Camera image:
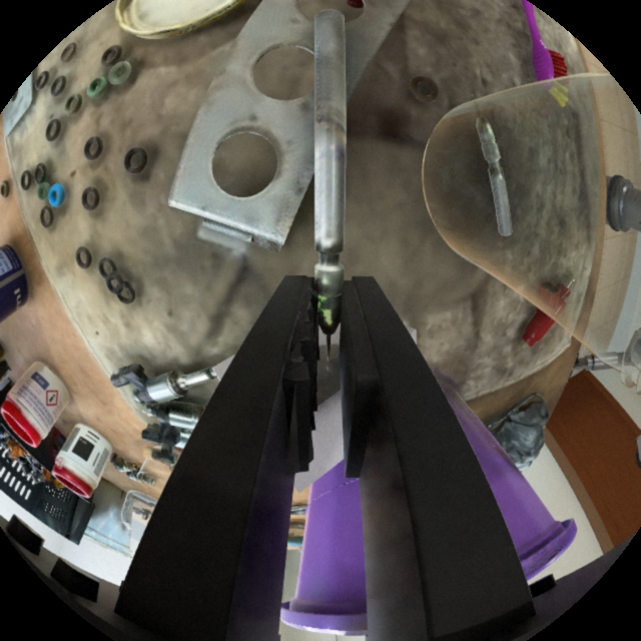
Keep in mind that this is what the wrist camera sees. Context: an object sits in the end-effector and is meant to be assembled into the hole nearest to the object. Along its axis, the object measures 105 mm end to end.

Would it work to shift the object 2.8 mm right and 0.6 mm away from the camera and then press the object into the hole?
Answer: No. Tilt the object's rear end 12° left, pivoting on its leading end. Then make that move, and slide it straight in.
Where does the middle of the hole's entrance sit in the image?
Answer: (337, 365)
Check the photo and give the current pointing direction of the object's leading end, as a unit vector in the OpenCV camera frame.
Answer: [0.00, 0.86, 0.50]
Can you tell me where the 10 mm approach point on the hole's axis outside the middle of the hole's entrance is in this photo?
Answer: (332, 342)
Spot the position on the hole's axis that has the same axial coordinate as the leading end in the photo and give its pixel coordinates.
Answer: (336, 358)
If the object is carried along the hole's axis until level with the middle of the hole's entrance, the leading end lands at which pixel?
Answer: (330, 368)
